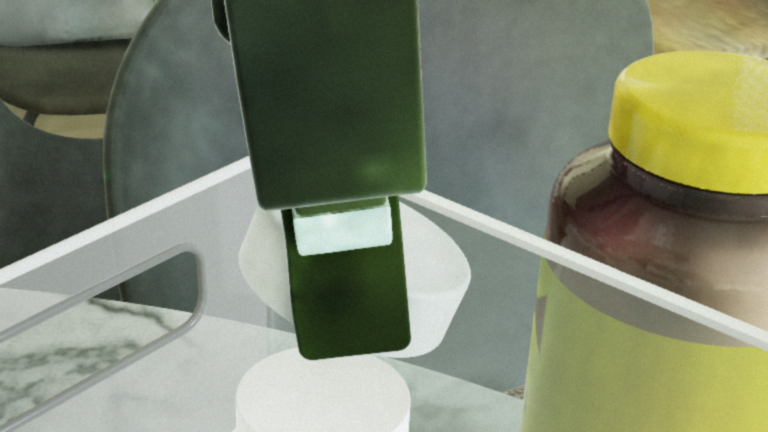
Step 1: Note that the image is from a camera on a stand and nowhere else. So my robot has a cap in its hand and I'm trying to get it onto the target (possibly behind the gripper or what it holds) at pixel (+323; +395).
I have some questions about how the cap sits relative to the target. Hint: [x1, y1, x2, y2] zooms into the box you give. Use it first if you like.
[200, 72, 560, 432]
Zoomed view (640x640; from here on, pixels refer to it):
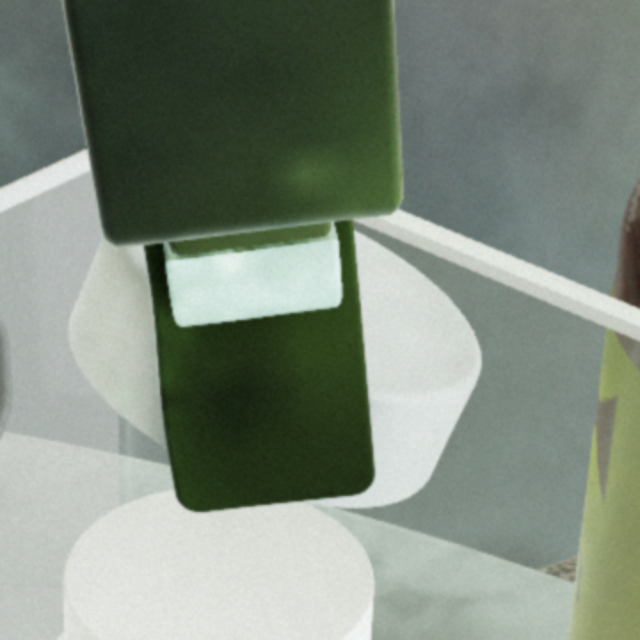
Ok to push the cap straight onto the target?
No. Swing the cap's top 20° left and 4° to the near side, pivoting on its bottom. Shift the cap 3.6 mm left and 11.4 mm to the far side. Then guide it straight on.
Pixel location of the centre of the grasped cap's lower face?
(252, 391)
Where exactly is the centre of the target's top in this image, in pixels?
(219, 574)
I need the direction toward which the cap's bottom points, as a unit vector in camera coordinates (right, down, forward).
[-0.38, 0.84, 0.38]
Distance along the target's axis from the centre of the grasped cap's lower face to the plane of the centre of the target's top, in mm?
36.0 mm
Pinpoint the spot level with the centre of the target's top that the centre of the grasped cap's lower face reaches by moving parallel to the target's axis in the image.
(245, 629)
